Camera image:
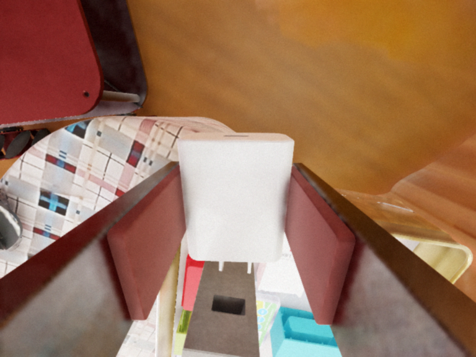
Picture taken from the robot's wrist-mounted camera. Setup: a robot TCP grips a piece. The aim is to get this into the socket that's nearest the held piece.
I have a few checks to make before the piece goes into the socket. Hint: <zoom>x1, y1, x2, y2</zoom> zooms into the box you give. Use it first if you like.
<zoom>130, 110, 350, 330</zoom>
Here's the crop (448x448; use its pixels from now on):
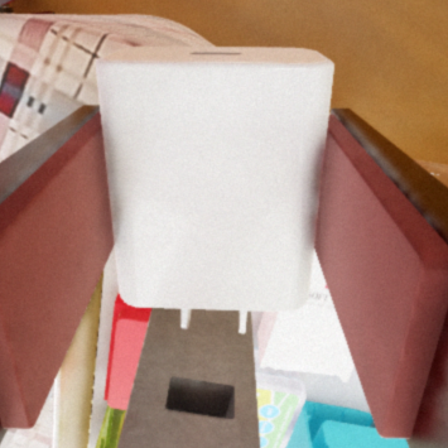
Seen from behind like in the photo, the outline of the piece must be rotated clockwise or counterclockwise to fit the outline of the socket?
counterclockwise
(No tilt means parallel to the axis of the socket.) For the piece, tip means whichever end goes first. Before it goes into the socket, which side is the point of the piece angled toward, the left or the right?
It's angled toward the right.
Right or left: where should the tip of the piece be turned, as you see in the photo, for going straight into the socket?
left
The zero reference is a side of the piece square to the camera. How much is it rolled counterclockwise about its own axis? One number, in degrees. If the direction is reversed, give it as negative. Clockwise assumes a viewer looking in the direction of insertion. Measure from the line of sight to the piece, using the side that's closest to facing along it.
-4.7
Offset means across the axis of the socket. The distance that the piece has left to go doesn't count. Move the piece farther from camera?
No
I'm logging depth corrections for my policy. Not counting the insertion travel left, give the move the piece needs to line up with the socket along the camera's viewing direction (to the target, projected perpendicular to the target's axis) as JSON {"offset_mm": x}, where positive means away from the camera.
{"offset_mm": -4.5}
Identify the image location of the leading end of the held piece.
(214, 326)
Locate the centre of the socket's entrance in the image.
(201, 397)
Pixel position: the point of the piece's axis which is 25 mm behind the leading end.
(214, 231)
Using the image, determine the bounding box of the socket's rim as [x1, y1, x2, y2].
[165, 375, 234, 419]
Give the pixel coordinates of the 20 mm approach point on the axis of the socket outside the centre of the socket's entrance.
(217, 332)
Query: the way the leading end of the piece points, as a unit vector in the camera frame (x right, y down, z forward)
[-0.01, 0.94, 0.35]
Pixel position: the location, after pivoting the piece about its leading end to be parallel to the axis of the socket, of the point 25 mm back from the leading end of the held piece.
(236, 234)
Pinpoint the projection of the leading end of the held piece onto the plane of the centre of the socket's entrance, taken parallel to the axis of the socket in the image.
(201, 377)
